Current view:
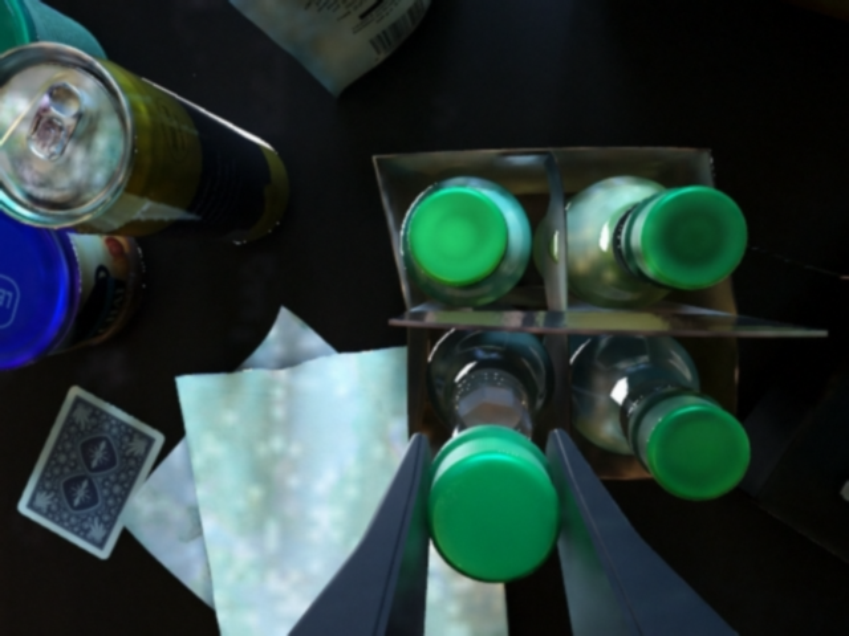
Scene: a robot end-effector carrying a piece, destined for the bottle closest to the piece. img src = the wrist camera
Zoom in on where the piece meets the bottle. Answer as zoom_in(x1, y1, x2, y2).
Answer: zoom_in(320, 340, 590, 610)
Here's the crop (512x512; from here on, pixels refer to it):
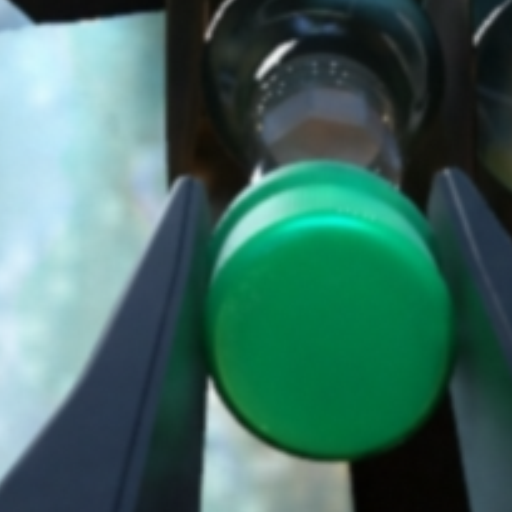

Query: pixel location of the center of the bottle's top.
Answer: [325, 181]

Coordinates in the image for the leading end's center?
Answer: [322, 271]

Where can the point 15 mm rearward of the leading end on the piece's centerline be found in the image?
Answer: [327, 323]

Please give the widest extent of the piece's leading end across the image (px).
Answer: 229 px

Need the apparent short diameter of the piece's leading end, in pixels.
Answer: 221 px

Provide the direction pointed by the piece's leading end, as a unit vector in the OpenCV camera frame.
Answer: [0.08, -0.07, 0.99]

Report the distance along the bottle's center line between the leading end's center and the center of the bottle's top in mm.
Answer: 29 mm

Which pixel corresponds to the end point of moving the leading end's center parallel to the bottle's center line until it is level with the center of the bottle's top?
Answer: [320, 192]

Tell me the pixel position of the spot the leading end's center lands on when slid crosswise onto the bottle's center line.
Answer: [328, 258]

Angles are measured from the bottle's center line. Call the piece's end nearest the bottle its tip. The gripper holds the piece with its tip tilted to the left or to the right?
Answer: The tip is tilted to the left.

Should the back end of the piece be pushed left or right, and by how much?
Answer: Left, 2°

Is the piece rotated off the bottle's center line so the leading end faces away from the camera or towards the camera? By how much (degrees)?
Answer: Away, 2°

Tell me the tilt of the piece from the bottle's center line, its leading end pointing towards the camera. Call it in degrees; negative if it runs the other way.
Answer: -2

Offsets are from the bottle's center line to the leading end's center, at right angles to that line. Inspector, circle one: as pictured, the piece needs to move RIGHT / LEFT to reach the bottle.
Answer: Right

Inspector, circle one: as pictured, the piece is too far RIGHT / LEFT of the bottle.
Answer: Left

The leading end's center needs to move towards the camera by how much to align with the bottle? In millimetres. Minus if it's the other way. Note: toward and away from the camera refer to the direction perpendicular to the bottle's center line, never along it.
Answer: 2

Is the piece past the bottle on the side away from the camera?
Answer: Yes
